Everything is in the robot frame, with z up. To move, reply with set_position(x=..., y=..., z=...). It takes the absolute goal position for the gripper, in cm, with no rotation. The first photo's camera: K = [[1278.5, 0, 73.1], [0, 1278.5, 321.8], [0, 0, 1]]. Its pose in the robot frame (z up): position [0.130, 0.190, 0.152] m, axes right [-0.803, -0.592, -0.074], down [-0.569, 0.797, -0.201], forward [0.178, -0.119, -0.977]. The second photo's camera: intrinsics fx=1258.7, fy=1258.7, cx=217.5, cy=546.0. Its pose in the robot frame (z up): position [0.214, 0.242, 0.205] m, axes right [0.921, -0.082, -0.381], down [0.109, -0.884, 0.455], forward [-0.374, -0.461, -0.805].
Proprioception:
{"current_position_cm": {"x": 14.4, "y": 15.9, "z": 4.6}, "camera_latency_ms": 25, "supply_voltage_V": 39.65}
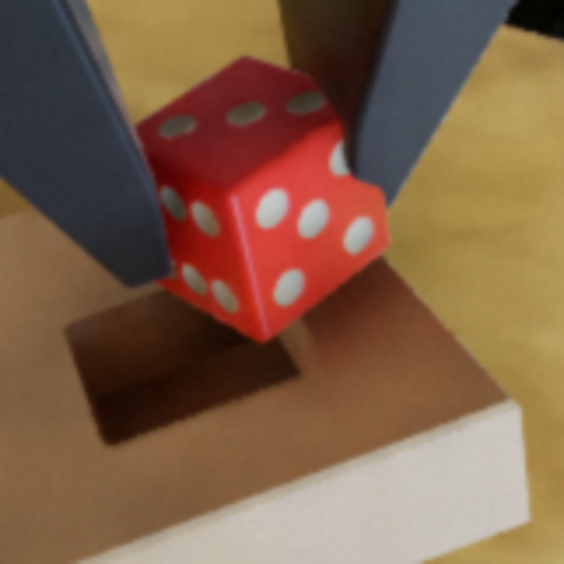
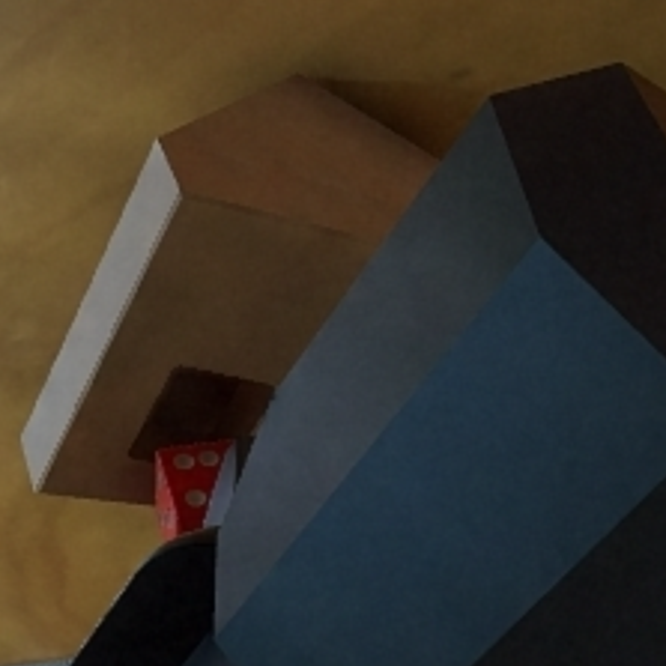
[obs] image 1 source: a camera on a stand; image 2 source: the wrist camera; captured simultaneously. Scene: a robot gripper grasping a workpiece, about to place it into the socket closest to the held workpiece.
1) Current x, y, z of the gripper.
{"x": 14.4, "y": 15.9, "z": 4.6}
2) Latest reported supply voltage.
39.65 V
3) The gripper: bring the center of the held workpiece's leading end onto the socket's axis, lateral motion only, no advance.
set_position(x=14.7, y=16.8, z=4.9)
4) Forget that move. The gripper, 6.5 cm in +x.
set_position(x=20.9, y=15.9, z=4.6)
